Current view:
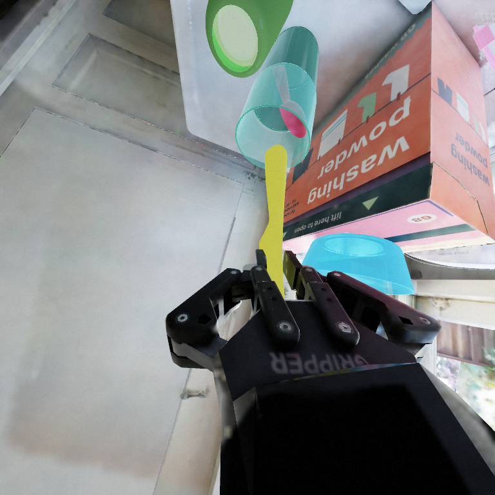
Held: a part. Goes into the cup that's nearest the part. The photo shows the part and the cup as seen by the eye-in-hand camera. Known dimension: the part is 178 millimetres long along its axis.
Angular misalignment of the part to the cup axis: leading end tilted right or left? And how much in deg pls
Left, 11 degrees

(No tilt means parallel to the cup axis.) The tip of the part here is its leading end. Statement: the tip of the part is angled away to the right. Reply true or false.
false

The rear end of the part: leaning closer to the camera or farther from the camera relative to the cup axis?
Farther

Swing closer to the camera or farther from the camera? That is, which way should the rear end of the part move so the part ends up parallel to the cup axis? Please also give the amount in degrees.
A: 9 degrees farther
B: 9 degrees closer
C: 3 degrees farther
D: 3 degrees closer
D

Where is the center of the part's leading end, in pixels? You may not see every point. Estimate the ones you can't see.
(277, 145)

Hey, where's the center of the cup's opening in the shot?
(271, 143)

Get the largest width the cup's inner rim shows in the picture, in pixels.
73 px

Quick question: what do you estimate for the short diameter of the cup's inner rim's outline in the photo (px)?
62 px

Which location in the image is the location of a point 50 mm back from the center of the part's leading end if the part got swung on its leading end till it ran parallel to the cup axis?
(267, 182)

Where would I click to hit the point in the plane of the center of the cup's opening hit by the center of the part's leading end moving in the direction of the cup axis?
(277, 143)
